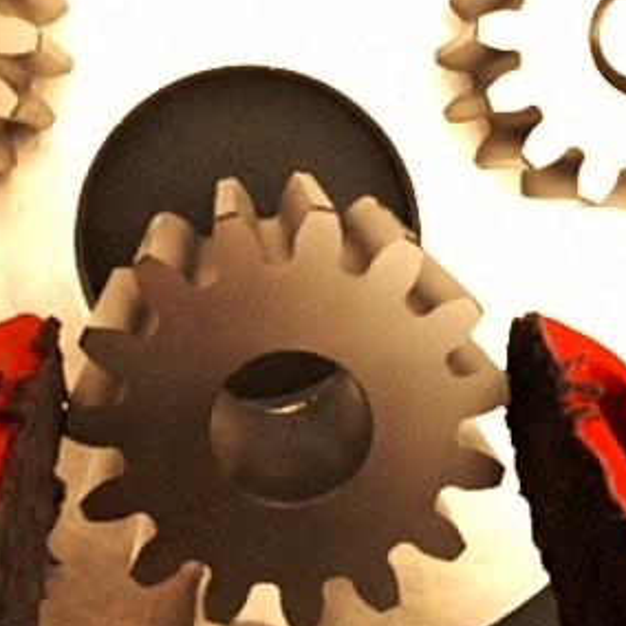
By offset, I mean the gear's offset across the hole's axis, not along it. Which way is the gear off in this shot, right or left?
It's off to the right.

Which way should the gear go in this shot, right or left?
It should go left.

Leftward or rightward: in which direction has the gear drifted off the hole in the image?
Rightward

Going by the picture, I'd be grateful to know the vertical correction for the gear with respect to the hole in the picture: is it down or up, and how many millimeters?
Up, 11.7 mm

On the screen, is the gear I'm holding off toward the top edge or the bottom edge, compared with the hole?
bottom

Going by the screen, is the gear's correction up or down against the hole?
The correction is up on the screen.

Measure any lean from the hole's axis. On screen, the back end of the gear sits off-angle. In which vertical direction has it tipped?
Down
